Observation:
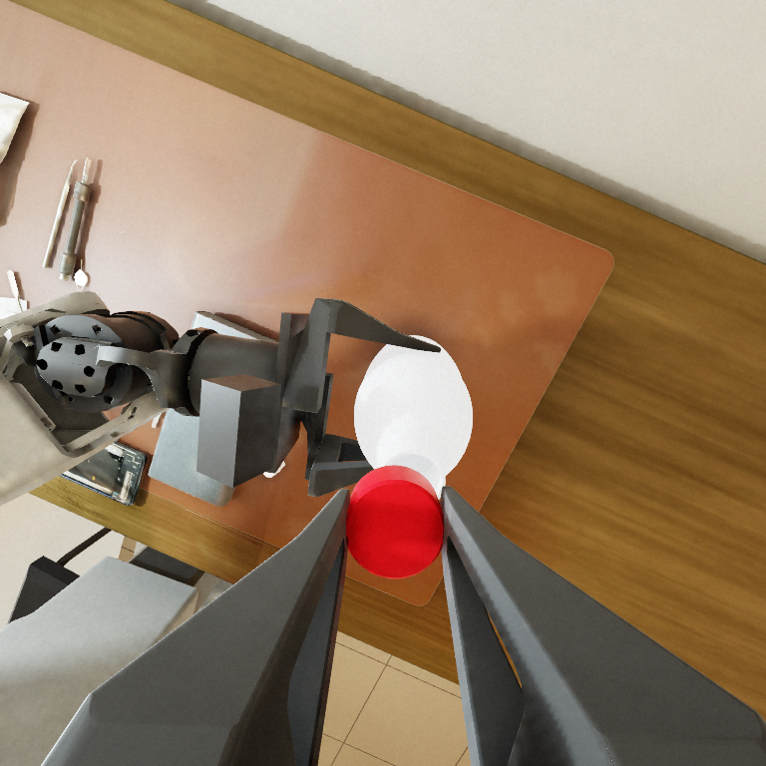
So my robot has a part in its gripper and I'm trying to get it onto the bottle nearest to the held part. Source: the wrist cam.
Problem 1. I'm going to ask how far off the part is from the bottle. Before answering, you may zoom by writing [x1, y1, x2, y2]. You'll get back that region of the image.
[340, 430, 510, 600]
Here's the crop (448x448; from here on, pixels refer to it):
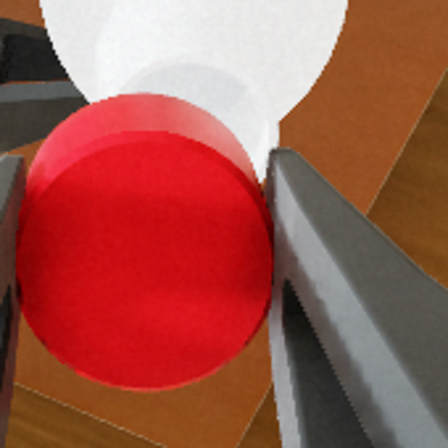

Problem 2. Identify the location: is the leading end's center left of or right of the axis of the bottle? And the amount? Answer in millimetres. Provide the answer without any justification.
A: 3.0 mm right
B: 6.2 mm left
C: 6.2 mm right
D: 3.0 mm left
B

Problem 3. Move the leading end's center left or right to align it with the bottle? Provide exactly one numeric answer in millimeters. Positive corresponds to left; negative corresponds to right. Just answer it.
-6.2

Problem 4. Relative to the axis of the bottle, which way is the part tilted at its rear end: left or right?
right

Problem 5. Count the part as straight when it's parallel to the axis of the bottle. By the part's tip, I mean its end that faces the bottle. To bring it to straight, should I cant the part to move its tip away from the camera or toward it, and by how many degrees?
Tip toward the camera, 8°

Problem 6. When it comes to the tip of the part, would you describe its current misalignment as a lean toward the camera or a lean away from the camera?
Away

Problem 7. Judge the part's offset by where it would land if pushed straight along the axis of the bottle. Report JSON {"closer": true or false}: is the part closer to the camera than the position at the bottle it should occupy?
{"closer": false}

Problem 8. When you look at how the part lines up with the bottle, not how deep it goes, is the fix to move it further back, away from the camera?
No
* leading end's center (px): x=142, y=209
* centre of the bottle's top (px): x=191, y=135
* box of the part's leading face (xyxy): [22, 91, 262, 325]
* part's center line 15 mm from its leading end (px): x=145, y=264
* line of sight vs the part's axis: 23°
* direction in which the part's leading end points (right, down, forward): [0.01, -0.05, 1.00]
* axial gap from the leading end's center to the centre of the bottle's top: 13.9 mm
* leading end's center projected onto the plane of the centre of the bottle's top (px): x=147, y=157
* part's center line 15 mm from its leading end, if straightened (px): x=135, y=281
